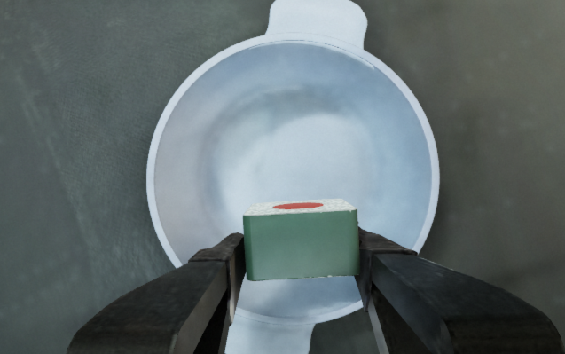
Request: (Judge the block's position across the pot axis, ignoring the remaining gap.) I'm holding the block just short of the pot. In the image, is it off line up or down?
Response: down
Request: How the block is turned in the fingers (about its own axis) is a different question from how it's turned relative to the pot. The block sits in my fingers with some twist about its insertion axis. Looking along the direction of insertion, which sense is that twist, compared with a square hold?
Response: Counterclockwise
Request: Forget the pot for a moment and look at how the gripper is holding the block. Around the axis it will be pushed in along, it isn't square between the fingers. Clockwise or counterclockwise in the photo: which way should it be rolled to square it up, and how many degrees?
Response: clockwise, 2 degrees
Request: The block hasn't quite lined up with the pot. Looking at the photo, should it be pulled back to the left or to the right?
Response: It should be pulled back to the left.
